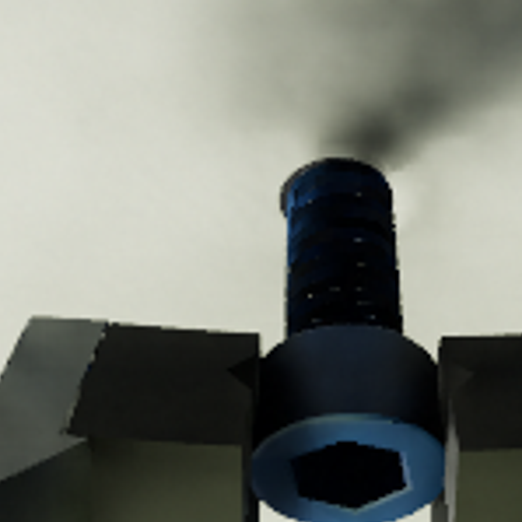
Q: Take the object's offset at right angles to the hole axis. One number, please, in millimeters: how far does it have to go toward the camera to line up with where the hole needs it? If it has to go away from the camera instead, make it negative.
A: -4.3 mm

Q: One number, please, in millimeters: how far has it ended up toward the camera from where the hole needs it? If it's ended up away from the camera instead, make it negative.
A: +4.3 mm
